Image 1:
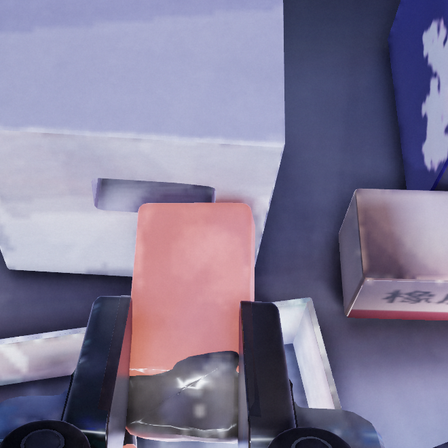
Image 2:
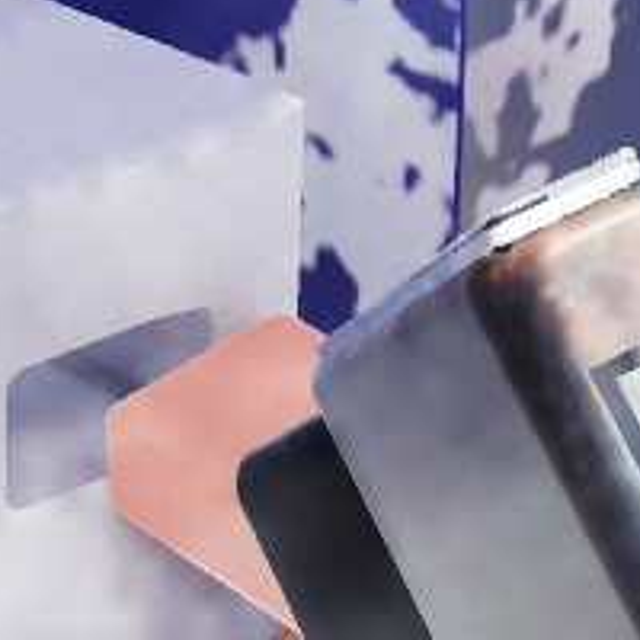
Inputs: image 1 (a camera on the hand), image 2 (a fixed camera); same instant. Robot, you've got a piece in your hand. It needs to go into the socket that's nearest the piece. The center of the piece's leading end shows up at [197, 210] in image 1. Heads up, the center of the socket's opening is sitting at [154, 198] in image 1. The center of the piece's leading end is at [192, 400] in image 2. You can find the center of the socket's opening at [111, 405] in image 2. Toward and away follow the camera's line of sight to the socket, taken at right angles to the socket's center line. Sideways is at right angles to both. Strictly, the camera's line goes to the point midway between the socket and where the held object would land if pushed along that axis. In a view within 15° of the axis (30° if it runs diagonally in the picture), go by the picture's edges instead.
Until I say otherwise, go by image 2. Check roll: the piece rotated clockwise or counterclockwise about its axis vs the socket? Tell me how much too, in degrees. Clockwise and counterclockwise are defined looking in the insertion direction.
Counterclockwise, 10°

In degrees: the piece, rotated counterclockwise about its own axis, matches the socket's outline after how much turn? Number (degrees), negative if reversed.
-10

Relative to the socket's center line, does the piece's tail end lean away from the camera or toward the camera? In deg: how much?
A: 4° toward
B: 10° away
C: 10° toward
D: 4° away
D

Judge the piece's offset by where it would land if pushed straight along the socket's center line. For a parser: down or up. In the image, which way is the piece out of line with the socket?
up

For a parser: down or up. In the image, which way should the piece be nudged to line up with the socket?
down

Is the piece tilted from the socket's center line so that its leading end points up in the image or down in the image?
Up

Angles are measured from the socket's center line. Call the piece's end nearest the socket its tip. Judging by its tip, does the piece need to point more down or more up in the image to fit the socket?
down

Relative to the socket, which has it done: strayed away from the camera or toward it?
away

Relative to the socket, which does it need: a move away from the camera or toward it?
toward
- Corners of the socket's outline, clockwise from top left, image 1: [90, 177], [217, 185], [213, 217], [95, 210]
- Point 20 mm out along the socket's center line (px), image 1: [145, 293]
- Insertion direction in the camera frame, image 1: [0.04, -0.83, 0.55]
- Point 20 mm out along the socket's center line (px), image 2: [275, 487]
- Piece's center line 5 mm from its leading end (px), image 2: [231, 425]
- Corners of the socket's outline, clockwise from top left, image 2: [5, 375], [214, 295], [211, 434], [5, 519]
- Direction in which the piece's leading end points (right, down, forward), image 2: [-0.64, -0.40, 0.65]
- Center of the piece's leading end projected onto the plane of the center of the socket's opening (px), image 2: [184, 397]
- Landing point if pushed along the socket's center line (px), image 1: [197, 205]

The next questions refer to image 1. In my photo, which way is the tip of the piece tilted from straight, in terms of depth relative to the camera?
Toward the camera

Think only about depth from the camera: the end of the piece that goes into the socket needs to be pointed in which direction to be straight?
Away from the camera

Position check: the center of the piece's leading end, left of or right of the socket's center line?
Right
